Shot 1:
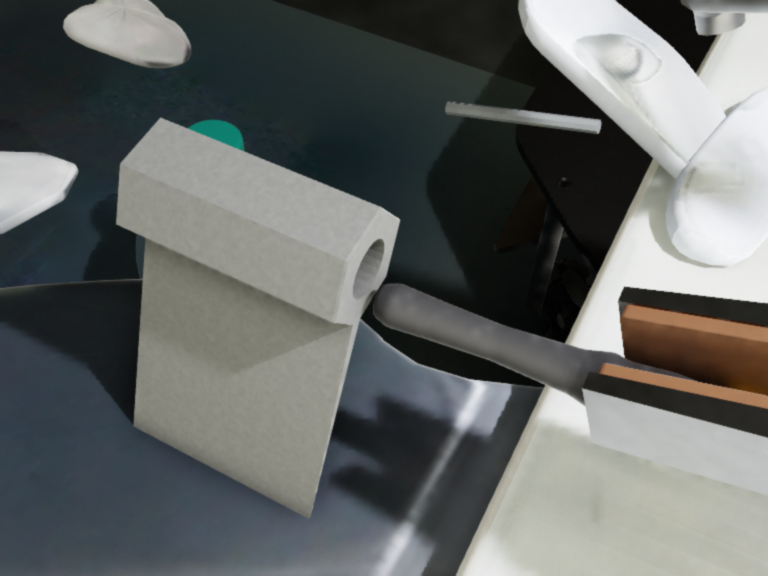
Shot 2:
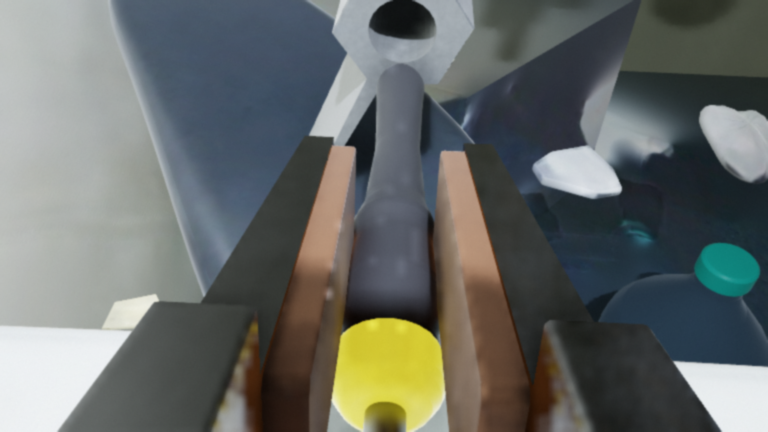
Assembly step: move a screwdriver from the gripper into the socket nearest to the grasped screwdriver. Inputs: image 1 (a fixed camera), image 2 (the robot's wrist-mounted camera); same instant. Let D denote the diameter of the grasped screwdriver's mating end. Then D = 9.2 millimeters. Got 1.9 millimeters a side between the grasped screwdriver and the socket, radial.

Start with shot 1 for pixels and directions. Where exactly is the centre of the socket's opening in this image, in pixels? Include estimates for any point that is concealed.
(368, 269)
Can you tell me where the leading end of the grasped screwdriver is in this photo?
(376, 298)
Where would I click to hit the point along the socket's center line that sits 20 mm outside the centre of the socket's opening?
(460, 309)
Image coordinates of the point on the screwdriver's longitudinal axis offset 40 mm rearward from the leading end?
(563, 367)
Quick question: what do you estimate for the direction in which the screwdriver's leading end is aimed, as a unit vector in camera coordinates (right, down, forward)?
[-0.89, -0.32, 0.32]
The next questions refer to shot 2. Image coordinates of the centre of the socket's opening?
(402, 31)
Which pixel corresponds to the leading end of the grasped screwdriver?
(400, 77)
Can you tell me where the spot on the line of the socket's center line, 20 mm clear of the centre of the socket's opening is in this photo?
(397, 87)
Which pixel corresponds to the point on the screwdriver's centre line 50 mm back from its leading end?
(393, 241)
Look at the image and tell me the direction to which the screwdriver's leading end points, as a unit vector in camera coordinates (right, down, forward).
[0.04, -0.62, 0.78]
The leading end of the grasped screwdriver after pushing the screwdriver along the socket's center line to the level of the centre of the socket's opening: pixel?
(401, 72)
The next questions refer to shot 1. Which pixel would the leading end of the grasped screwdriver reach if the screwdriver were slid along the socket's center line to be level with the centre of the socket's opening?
(369, 295)
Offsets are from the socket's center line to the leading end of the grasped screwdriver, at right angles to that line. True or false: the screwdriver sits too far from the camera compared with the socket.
True
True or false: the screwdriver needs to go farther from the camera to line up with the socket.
False
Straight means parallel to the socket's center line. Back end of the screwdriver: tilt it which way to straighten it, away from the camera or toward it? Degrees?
Away from the camera, 3°
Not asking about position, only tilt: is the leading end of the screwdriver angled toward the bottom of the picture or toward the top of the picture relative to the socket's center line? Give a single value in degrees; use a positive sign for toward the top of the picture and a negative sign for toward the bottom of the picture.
-3
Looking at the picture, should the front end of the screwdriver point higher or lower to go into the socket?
higher
